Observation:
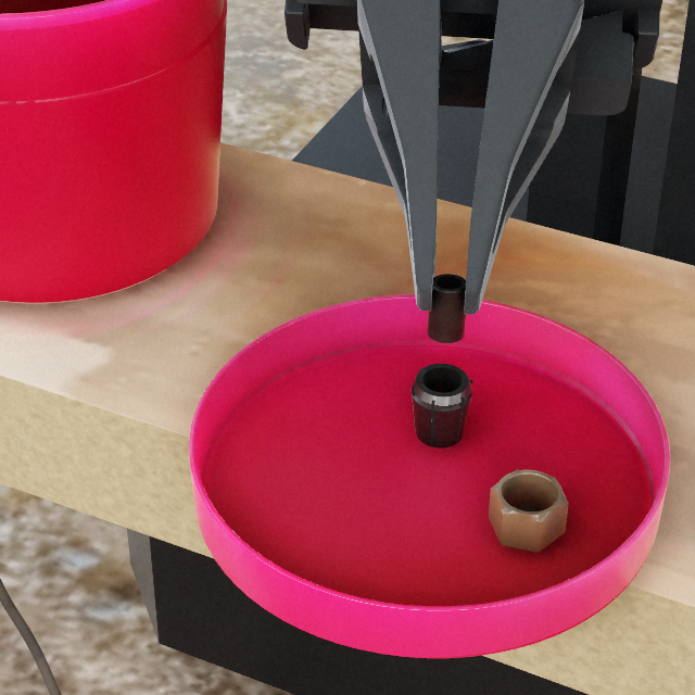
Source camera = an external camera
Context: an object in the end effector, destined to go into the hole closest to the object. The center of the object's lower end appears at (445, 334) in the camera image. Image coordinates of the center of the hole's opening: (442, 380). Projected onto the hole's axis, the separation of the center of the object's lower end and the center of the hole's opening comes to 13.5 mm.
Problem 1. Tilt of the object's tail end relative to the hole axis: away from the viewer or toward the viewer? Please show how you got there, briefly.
If it were straight, the object would be seen about 53° from end-on
It's seen about 59° from end-on
Its tail end leans 59 - 53 = 6° away from the viewer, so its leading end points toward the viewer
Answer: away
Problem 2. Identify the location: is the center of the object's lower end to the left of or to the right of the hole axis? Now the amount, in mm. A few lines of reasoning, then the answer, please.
Leading end at (445, 334), hole at (442, 380)
Gap along the axis ≈ 13.5 mm
Pushed straight in, it lands at (443, 375)
Its miss has a component of 0.8 px to the right
Scale that way ≈ 3.9 px/mm
Offset = 0.8 / 3.9 = 0.2 mm
Answer: right, 0.2 mm
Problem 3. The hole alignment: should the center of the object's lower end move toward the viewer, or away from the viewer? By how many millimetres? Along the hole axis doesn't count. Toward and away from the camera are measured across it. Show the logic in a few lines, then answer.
Leading end at (445, 334), hole at (442, 380)
Gap along the axis ≈ 13.5 mm
Pushed straight in, it lands at (443, 375)
Its miss has a component of 4.1 px away from the viewer
Scale that way ≈ 2.45 px/mm
Offset = 4.1 / 2.45 = 1.7 mm
Answer: toward, 1.7 mm
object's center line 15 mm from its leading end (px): (449, 282)
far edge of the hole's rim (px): (443, 367)
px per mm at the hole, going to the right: 3.9
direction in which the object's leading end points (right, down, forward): [-0.03, 0.85, 0.52]
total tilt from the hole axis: 7°
